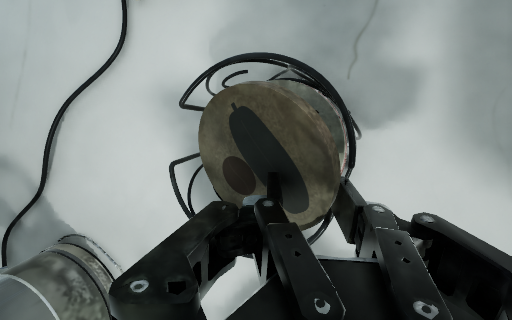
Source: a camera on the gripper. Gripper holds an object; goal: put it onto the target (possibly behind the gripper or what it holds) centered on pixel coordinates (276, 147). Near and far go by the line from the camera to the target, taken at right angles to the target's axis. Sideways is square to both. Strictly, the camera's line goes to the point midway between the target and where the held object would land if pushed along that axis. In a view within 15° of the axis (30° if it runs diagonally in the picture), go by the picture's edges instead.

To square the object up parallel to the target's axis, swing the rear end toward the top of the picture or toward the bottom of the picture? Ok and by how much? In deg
6 deg up
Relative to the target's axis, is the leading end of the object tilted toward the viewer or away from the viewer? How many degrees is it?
21 deg toward
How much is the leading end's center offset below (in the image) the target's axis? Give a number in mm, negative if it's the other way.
4
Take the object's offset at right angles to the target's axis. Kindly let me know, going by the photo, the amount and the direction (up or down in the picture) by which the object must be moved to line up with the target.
Up, 4 mm
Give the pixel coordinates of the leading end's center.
x=264, y=159
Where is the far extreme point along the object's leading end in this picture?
x=219, y=178
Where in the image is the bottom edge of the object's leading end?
x=303, y=224
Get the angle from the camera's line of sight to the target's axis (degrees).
17
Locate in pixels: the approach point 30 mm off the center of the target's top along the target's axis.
x=263, y=152
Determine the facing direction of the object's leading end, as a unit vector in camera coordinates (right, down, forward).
[0.56, -0.40, 0.72]
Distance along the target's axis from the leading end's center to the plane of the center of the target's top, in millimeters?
Can't tell exactly at this size: roughly 24 to 46 mm. A closer look would settle it.
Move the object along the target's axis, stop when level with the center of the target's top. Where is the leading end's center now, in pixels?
x=279, y=151
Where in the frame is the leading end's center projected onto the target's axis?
x=261, y=154
